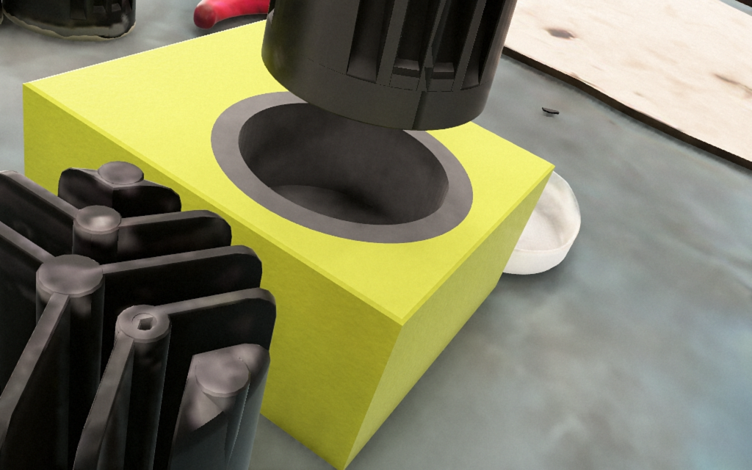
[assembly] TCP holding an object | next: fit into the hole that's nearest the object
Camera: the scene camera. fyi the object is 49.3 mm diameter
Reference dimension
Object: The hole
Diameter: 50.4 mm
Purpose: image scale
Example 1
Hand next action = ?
Tilt the object's top 3 deg right, pivoting on its leading end. Shift the object 1 mm left. Then guide it straight in.
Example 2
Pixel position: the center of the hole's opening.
x=346, y=157
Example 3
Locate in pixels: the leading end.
x=375, y=72
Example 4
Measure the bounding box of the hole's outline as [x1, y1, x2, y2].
[239, 103, 448, 224]
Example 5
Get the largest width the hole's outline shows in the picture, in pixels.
217
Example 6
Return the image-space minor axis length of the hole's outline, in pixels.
109
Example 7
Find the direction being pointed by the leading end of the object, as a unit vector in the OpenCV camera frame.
[-0.22, 0.78, 0.59]
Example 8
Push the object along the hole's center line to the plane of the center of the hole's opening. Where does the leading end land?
x=350, y=158
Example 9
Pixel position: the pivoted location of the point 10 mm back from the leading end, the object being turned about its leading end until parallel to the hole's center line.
x=388, y=28
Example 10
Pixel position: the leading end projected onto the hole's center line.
x=371, y=70
